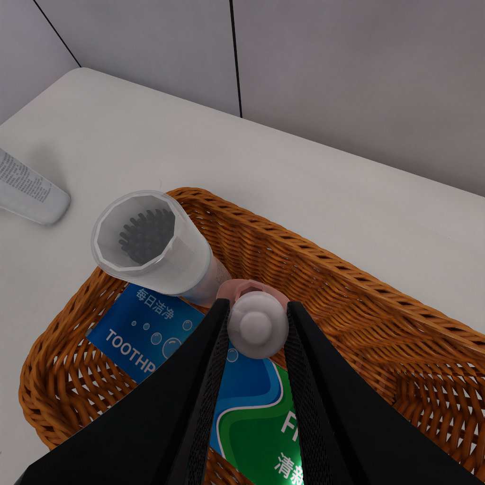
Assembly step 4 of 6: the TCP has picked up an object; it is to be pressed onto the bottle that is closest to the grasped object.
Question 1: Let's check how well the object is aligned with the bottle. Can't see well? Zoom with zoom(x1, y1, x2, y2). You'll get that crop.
zoom(180, 240, 330, 390)
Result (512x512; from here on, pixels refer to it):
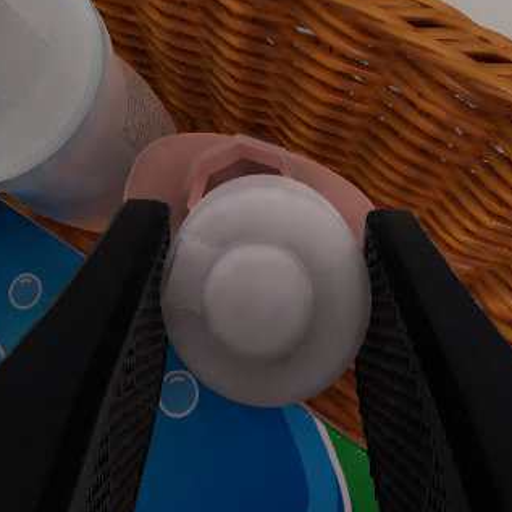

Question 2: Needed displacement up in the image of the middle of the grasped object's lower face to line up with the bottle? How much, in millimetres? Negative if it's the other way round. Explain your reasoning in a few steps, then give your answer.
Lower end at [264, 266], bottle at [244, 200]
Gap along the axis ≈ 5.6 mm
Pushed straight on, it lands at [265, 267]
Its miss has a component of 66.9 px down in the image
Scale that way ≈ 7.06 px/mm
Offset = 66.9 / 7.06 = 9.5 mm
So: 9.5

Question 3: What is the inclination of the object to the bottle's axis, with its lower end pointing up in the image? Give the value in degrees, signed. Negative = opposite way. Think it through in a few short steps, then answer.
Lower end at [264, 266]
10 mm back along its center line: [264, 286]
If it were straight, that would be at [263, 265]
The difference has a component of 21.0 px down in the image
At about 8.6 px/mm, that's 21.0 / 8.6 = 2.4 mm
Its top leans asin(2.4 / 10) = 14° that way, so its lower end points up in the image
So: 14

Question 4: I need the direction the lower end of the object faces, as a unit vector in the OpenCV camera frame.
[0.07, 0.13, 0.99]

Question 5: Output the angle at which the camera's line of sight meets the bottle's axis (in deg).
7°
